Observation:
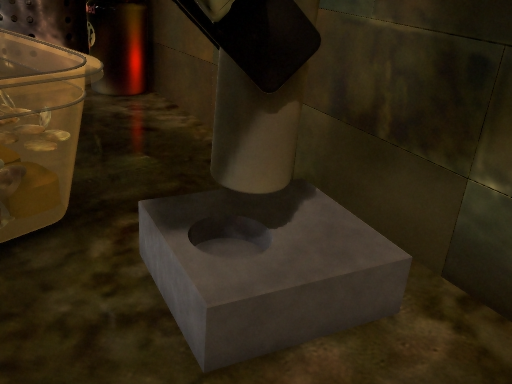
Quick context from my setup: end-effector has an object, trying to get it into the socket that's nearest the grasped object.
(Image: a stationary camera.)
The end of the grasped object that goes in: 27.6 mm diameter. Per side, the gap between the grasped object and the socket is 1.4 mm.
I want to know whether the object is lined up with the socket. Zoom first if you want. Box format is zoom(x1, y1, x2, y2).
zoom(140, 100, 370, 330)
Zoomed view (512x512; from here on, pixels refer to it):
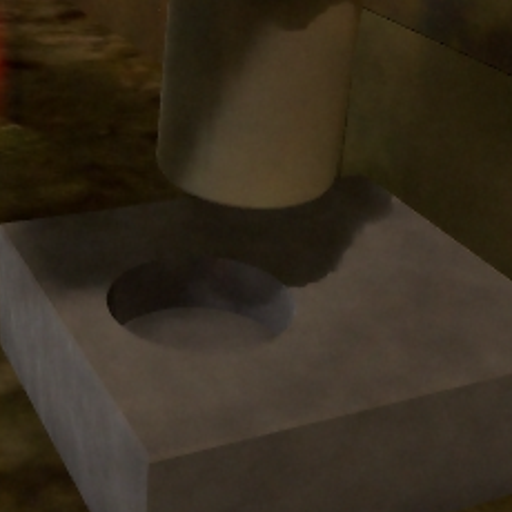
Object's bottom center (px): [245, 166]
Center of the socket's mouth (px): [201, 300]
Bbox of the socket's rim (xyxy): [106, 256, 295, 351]
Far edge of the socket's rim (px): [206, 256]
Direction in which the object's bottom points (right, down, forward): [-0.11, 0.87, 0.48]
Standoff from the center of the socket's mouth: 22.4 mm
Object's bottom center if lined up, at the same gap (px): [210, 171]
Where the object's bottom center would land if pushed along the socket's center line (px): [235, 294]
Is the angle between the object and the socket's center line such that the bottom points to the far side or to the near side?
Far side
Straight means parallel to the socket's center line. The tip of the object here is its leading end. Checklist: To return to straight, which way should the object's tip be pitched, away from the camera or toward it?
The tip should be pitched 4° toward the camera.
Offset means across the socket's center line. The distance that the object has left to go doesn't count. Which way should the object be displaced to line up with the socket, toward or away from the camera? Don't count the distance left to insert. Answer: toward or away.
toward
